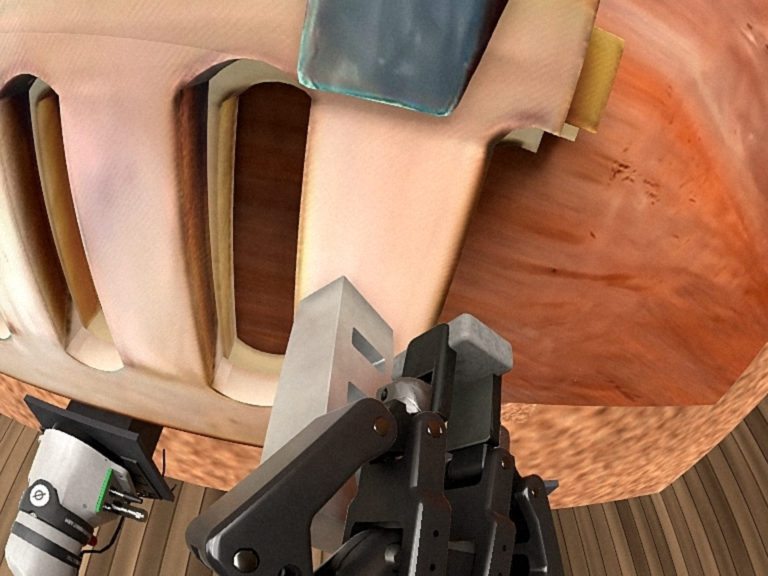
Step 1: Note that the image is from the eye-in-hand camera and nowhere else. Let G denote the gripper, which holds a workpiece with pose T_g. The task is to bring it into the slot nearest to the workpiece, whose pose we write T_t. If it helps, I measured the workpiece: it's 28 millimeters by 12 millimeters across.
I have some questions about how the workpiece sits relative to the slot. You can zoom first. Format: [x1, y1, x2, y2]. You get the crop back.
[290, 250, 580, 540]
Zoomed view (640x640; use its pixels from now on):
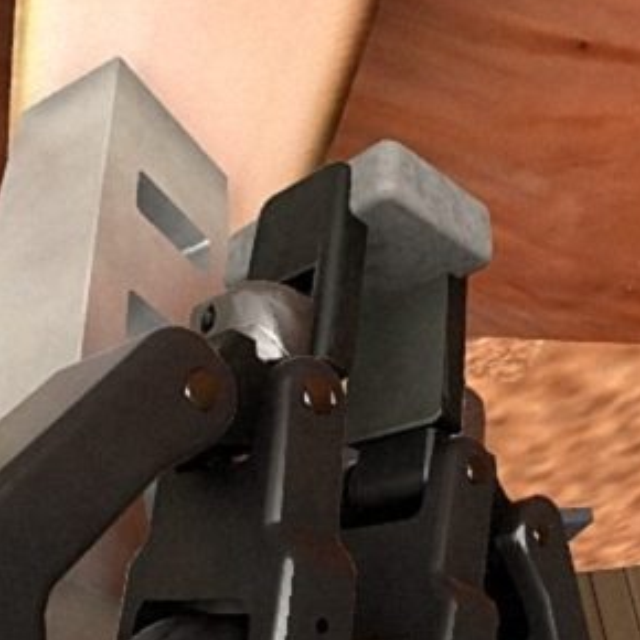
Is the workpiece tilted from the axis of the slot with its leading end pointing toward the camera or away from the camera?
away
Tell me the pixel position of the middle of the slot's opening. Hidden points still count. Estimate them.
(171, 349)
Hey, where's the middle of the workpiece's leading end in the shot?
(275, 292)
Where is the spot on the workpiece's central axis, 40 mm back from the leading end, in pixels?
(437, 204)
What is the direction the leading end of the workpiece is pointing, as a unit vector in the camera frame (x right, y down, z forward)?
[-0.61, 0.50, 0.61]
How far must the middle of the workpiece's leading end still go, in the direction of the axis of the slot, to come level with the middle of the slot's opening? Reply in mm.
25.8 mm
